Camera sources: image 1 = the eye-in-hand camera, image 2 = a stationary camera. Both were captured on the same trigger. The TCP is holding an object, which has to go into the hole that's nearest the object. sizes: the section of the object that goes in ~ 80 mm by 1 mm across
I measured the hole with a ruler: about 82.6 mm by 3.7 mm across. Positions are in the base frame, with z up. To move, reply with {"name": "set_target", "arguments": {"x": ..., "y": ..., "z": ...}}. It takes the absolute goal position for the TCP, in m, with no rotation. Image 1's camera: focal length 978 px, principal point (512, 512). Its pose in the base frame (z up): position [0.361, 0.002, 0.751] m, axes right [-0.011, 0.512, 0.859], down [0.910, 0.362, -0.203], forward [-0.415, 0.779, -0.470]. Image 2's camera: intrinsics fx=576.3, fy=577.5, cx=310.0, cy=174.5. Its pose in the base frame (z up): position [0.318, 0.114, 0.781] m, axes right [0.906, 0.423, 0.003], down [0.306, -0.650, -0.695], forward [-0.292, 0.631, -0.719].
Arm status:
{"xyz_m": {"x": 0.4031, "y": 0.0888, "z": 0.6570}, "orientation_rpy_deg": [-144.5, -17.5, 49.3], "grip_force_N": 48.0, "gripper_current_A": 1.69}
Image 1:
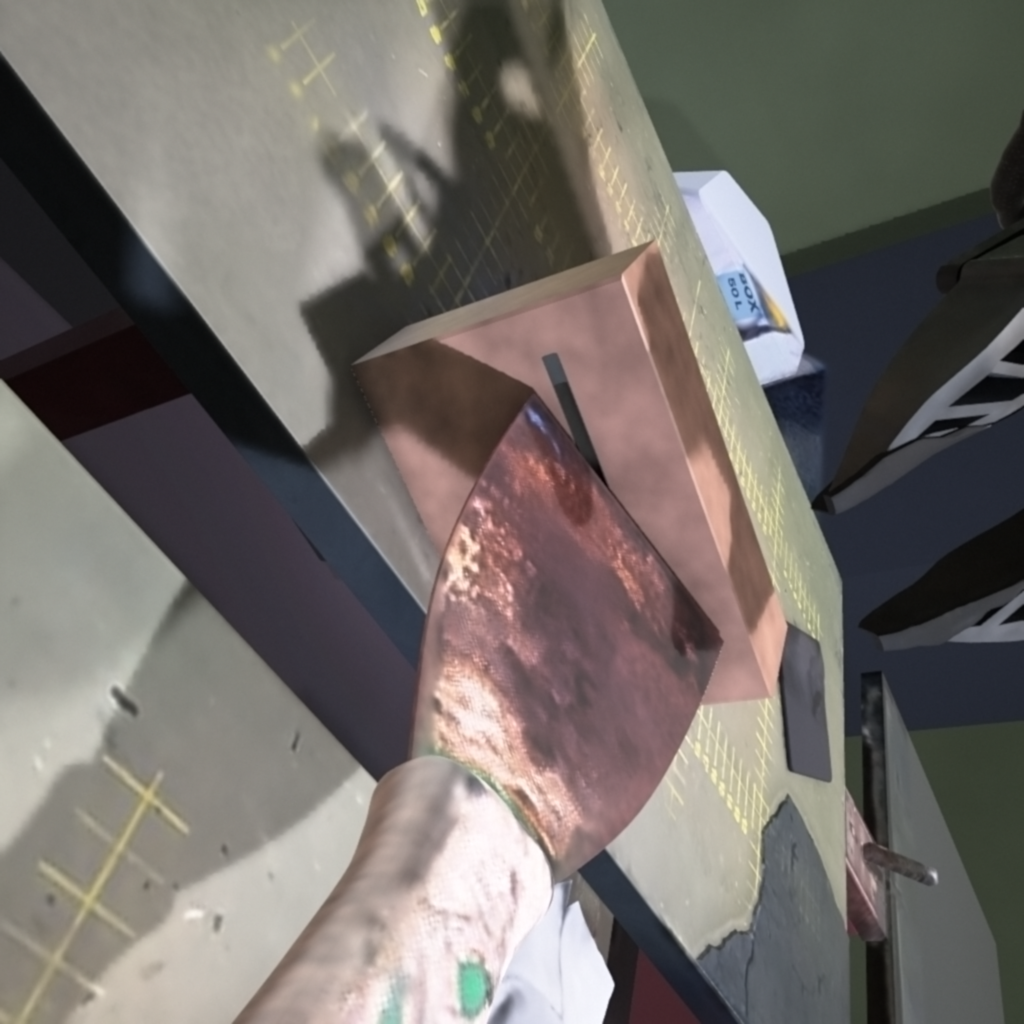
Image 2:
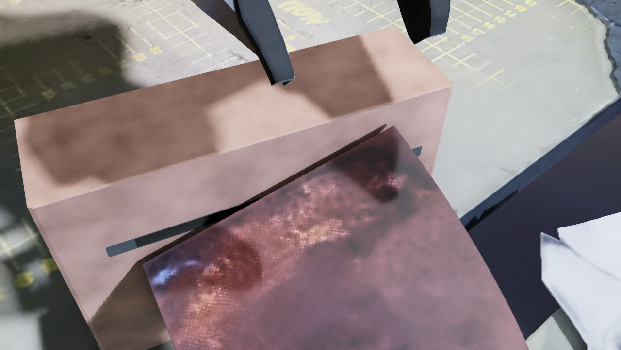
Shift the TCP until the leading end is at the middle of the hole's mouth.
{"name": "set_target", "arguments": {"x": 0.4032, "y": 0.0925, "z": 0.6518}}
